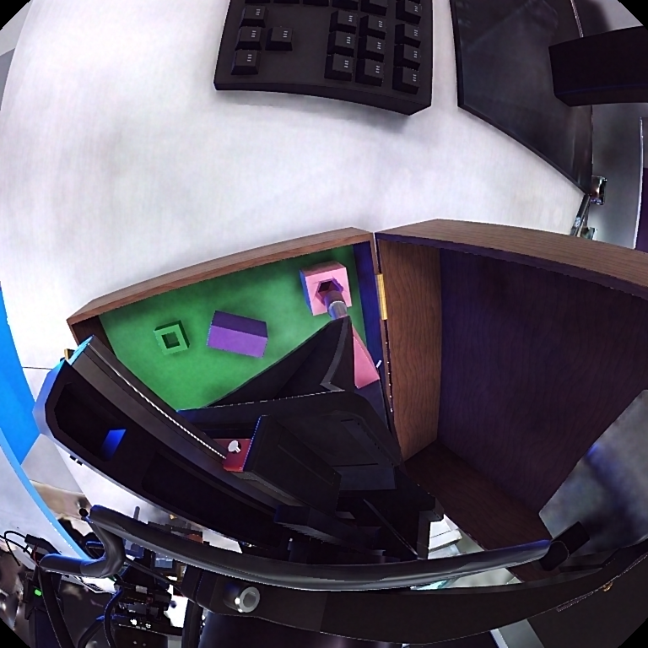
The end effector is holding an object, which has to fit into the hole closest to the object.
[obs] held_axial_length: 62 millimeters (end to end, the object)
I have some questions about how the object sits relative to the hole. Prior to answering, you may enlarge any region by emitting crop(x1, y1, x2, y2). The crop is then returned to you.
crop(290, 240, 390, 340)
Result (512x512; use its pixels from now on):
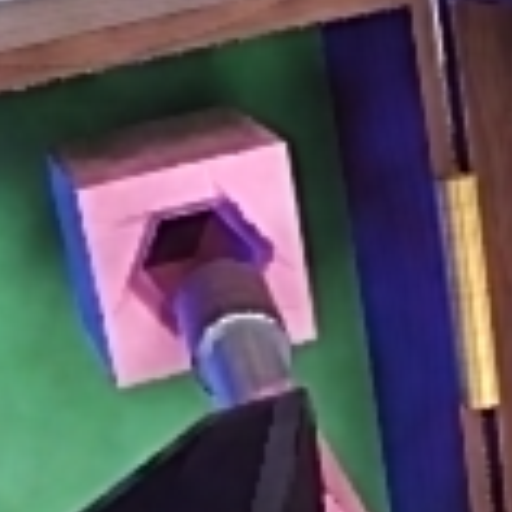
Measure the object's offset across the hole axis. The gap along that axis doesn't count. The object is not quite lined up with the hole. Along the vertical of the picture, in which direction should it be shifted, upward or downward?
Upward
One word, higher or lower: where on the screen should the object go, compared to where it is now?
higher
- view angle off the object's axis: 29.9°
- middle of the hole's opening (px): (200, 266)
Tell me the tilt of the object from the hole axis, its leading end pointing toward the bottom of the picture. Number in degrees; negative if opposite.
-10.1
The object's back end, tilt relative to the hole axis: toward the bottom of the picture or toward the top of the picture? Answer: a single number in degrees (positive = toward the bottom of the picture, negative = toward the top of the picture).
10.1
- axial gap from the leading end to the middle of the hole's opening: 5 mm
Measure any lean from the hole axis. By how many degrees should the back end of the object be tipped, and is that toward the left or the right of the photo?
4.6°, toward the right.
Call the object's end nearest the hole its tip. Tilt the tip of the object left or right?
Left
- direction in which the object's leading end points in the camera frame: [-0.14, -0.54, 0.83]
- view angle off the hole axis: 21.6°
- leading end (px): (222, 300)
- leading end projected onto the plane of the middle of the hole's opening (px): (211, 287)
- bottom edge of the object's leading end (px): (220, 342)
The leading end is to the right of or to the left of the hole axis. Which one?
right
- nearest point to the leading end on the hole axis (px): (211, 279)
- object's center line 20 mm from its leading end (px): (253, 387)
